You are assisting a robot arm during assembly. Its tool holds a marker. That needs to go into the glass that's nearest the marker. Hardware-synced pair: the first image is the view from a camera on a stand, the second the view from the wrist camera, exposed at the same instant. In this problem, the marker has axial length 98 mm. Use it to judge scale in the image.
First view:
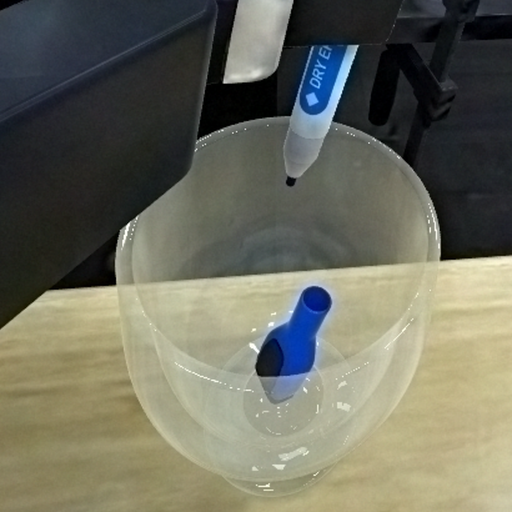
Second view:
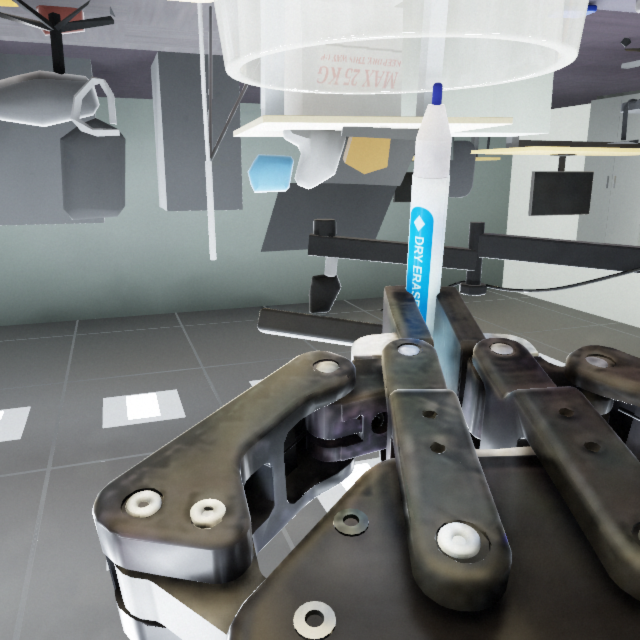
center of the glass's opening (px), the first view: [289, 226]
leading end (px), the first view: [289, 184]
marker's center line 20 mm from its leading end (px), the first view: [307, 131]
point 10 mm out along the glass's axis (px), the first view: [290, 203]
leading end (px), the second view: [438, 82]
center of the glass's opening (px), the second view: [394, 72]
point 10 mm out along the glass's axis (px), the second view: [394, 118]
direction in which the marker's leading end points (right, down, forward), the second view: [-0.01, -0.90, -0.44]
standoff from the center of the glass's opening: 1.7 mm
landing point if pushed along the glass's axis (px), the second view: [438, 74]
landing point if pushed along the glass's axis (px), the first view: [289, 188]

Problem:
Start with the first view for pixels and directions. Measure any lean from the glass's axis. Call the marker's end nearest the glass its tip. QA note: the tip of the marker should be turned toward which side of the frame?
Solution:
Right

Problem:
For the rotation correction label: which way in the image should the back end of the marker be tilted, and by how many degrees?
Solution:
Left, 11°

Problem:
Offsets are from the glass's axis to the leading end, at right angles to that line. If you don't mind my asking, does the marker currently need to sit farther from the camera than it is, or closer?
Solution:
closer

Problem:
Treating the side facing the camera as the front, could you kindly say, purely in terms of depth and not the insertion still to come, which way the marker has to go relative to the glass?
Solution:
Toward the front

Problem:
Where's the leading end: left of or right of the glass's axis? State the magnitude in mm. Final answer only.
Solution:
0.4 mm left

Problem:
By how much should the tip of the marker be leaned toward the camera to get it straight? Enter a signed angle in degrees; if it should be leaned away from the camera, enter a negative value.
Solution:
-4°

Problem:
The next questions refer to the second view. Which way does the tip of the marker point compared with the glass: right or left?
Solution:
Right

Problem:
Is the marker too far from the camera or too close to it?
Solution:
Too far from the camera, by 5.9 mm.

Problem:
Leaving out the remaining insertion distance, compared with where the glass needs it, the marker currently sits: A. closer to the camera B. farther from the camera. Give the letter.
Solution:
B
